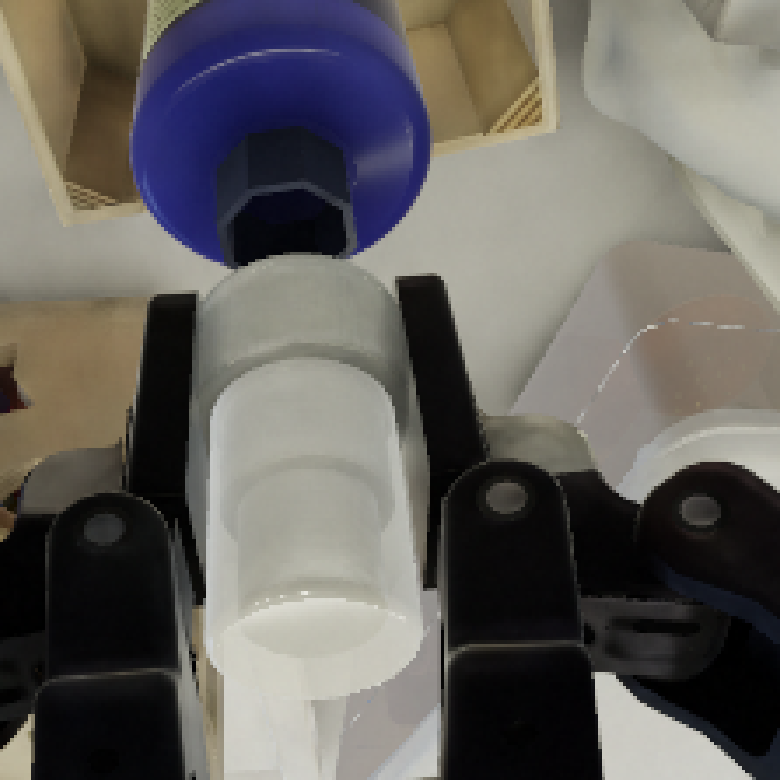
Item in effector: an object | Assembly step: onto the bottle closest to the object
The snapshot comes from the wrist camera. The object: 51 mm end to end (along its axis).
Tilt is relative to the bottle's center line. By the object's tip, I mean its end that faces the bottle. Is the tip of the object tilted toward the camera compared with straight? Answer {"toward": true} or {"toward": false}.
{"toward": false}

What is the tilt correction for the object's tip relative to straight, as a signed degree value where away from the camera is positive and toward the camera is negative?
-4°

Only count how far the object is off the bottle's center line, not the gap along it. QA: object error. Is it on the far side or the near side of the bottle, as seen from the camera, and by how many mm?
Near side, 3.0 mm

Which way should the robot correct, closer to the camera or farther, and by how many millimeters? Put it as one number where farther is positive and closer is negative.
+3.0 mm
